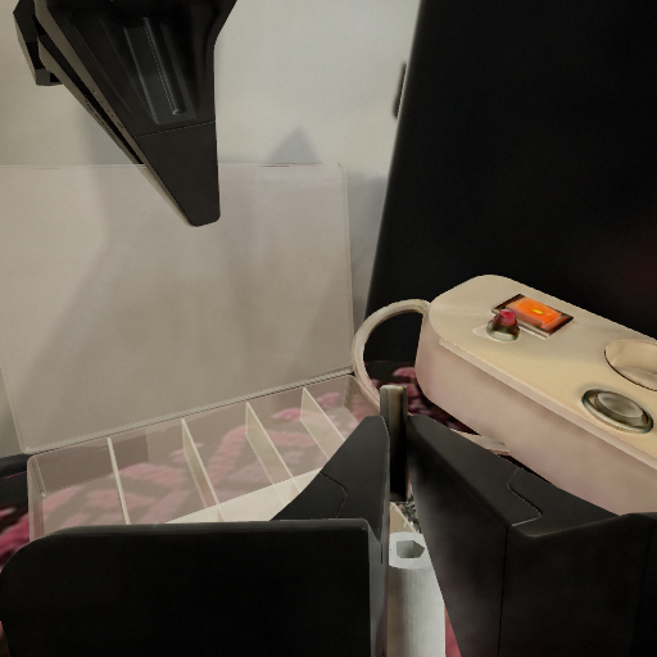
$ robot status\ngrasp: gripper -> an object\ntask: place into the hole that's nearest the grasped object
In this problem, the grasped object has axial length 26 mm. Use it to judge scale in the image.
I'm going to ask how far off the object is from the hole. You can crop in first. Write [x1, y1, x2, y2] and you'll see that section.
[250, 387, 520, 657]
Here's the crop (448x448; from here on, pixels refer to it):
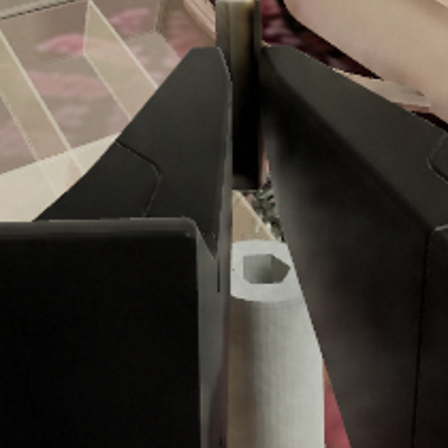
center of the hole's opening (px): [261, 268]
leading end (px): [244, 184]
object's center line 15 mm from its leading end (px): [240, 77]
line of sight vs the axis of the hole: 60 deg
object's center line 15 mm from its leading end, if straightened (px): [240, 79]
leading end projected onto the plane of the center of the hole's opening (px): [246, 261]
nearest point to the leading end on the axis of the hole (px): [259, 190]

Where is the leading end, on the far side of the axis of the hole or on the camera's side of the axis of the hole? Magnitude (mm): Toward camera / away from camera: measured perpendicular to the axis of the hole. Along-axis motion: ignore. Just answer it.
1.6 mm to the far side

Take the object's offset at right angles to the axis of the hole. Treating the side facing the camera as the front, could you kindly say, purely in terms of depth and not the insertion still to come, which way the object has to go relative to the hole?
Toward the front

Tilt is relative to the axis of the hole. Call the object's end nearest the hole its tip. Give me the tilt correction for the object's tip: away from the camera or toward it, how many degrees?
Away from the camera, 5°

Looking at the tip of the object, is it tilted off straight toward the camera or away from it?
Toward

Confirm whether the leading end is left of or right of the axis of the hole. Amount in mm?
2.0 mm left

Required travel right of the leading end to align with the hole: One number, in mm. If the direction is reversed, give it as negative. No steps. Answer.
+2.0
